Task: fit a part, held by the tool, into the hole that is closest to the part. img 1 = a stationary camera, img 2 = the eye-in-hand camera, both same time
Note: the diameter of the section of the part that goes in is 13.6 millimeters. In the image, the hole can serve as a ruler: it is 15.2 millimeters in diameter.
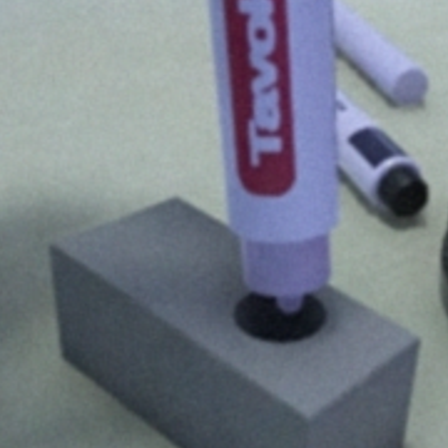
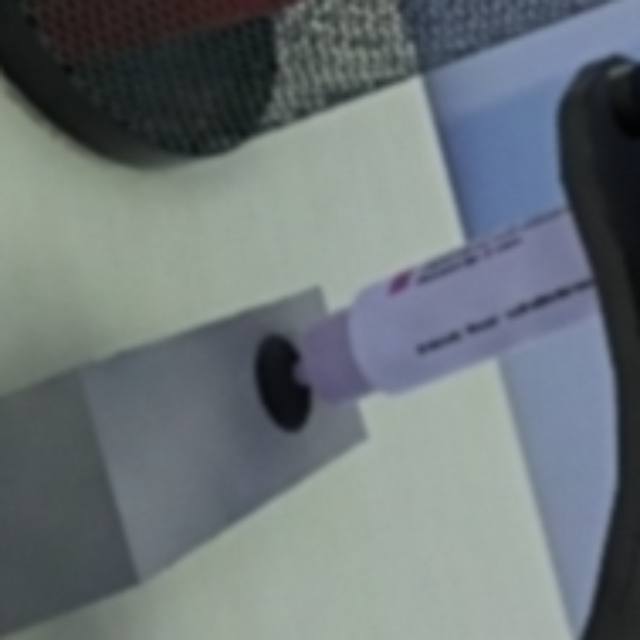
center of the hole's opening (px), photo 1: x=280, y=313
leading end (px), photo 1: x=290, y=311
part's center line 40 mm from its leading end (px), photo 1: x=275, y=71
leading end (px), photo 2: x=298, y=374
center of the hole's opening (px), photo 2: x=284, y=382
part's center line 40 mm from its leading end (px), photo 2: x=517, y=285
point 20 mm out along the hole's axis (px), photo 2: x=403, y=336
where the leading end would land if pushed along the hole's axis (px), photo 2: x=289, y=378
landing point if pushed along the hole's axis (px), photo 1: x=290, y=318
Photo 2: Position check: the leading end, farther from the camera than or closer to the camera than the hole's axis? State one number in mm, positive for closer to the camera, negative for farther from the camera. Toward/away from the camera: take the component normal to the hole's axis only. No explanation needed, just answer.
-1.9
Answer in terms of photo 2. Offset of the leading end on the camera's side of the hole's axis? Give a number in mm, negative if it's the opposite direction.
-1.9
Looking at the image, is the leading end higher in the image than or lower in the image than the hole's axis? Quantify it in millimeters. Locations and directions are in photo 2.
higher, 0.3 mm
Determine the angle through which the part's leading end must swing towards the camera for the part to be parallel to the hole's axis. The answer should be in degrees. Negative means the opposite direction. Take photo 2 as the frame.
9
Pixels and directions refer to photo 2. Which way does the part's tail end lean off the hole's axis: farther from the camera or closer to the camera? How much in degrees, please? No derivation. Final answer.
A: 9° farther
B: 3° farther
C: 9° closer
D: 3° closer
C
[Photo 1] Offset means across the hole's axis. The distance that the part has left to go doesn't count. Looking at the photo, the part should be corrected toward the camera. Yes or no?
No
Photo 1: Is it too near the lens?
Yes
